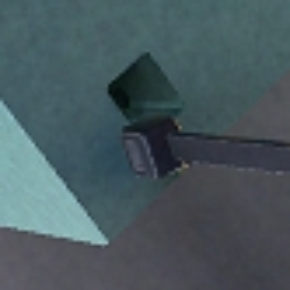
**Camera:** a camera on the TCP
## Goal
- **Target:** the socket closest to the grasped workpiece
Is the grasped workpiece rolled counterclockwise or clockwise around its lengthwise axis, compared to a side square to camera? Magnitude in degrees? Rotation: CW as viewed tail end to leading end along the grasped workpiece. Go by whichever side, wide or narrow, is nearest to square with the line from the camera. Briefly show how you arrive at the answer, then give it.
Across its leading end, its midline runs from (132, 121) to (149, 169)
Square to the camera, that would run from (144, 119) to (137, 172)
So it's rolled about 29° counterclockwise
Answer: counterclockwise, 29°
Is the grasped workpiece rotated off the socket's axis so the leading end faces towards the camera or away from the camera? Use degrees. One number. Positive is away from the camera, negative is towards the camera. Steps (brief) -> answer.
If it were straight, the grasped workpiece would be seen about 28° from end-on
It's seen about 29° from end-on
Its tail end leans 29 - 28 = 1° away from the camera, so its leading end points towards the camera
Answer: -1
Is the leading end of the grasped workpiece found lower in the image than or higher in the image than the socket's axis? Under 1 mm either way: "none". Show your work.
Leading end at (140, 145), socket at (146, 97)
Gap along the axis ≈ 0.5 mm
Pushed straight in, it lands at (138, 145)
Its miss has a component of 48.3 px down in the image
Scale that way ≈ 10.39 px/mm
Offset = 48.3 / 10.39 = 4.6 mm
Answer: lower
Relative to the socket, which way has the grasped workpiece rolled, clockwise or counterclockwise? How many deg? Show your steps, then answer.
Across its leading end, its midline runs from (132, 121) to (149, 169)
Matched to the socket, that would run from (126, 125) to (155, 165)
So it's rolled about 17° clockwise
Answer: clockwise, 17°
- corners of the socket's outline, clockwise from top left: (104, 88), (147, 49), (187, 105), (145, 145)
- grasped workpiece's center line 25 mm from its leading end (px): (281, 161)
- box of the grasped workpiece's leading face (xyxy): [115, 113, 165, 178]
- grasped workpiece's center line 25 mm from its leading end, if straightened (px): (277, 158)
